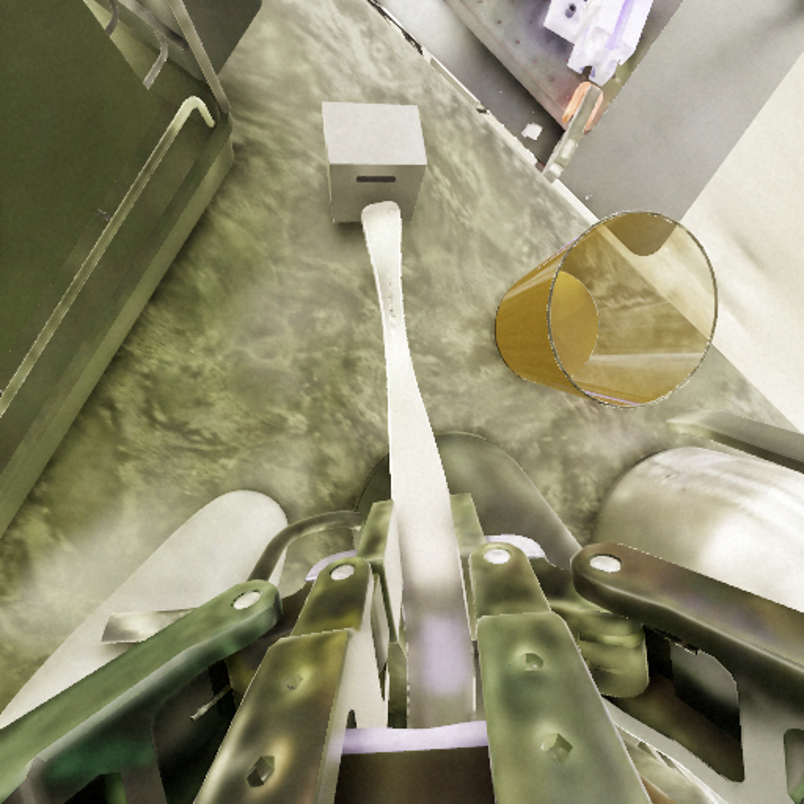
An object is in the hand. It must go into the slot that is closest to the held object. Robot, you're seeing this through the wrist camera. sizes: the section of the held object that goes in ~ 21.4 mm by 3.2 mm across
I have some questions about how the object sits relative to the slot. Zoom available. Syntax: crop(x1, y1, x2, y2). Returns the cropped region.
crop(290, 130, 480, 320)
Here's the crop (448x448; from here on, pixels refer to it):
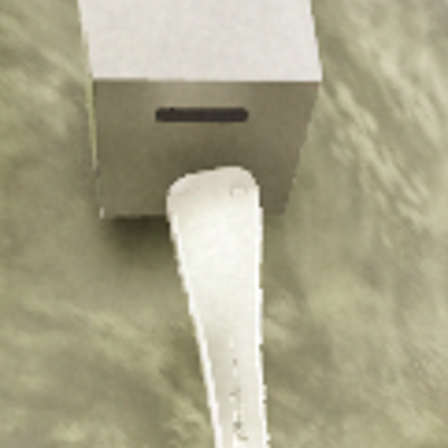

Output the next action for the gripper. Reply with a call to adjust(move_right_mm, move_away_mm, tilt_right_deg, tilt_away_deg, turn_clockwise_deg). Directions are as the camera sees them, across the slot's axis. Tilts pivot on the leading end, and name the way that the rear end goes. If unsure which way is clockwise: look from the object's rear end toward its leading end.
adjust(0.3, -2.6, 0, 20, 14)

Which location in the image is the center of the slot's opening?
[202, 115]

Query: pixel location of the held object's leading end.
[209, 173]

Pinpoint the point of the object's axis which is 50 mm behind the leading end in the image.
[227, 316]

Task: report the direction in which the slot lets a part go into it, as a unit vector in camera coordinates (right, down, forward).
[-0.14, -0.98, 0.15]

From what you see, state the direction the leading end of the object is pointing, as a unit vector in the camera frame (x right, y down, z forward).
[-0.11, -0.87, 0.48]

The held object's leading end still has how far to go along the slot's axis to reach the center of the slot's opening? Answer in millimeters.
13.5 mm

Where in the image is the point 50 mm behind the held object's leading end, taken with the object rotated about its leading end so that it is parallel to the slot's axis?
[236, 368]

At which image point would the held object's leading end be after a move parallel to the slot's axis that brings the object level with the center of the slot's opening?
[202, 123]
